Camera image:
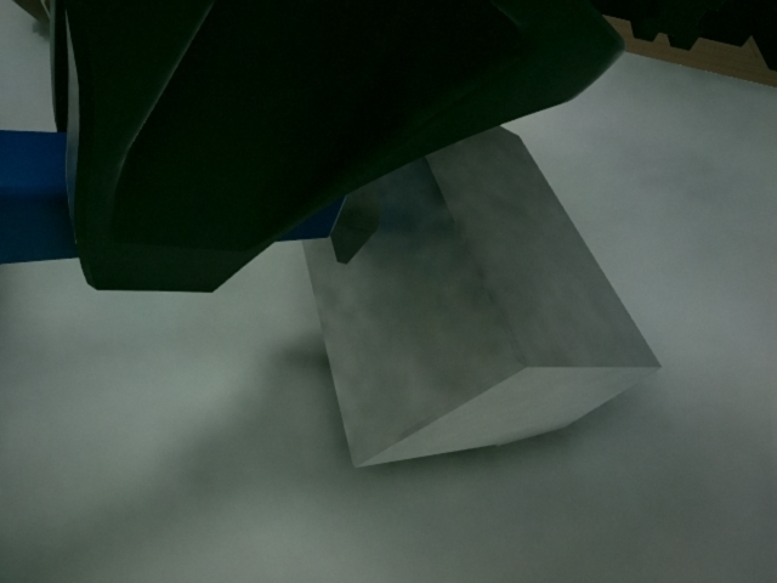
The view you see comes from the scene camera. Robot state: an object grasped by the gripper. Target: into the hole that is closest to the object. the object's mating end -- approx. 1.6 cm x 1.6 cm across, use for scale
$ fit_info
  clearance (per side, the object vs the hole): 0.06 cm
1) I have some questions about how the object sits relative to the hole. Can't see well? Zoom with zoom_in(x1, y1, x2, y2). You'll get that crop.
zoom_in(260, 50, 490, 280)
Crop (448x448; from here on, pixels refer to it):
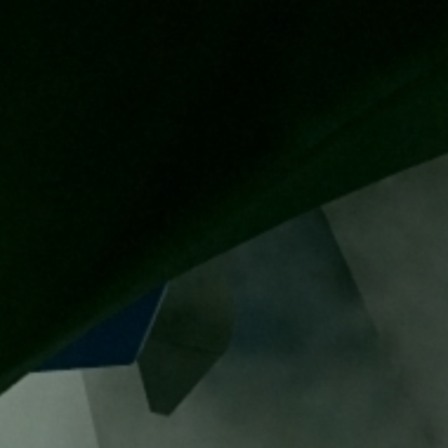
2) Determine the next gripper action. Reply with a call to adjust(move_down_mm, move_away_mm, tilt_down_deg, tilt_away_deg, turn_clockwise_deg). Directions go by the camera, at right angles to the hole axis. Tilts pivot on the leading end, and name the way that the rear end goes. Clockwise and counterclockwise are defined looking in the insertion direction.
adjust(3.8, -4.5, -15, -2, 2)
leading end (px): (140, 274)
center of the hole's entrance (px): (177, 321)
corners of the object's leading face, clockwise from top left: (135, 179), (183, 273), (144, 365), (103, 275)
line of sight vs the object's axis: 64°
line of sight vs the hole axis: 58°
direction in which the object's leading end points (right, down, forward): [0.84, -0.14, 0.53]
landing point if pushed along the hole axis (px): (165, 281)
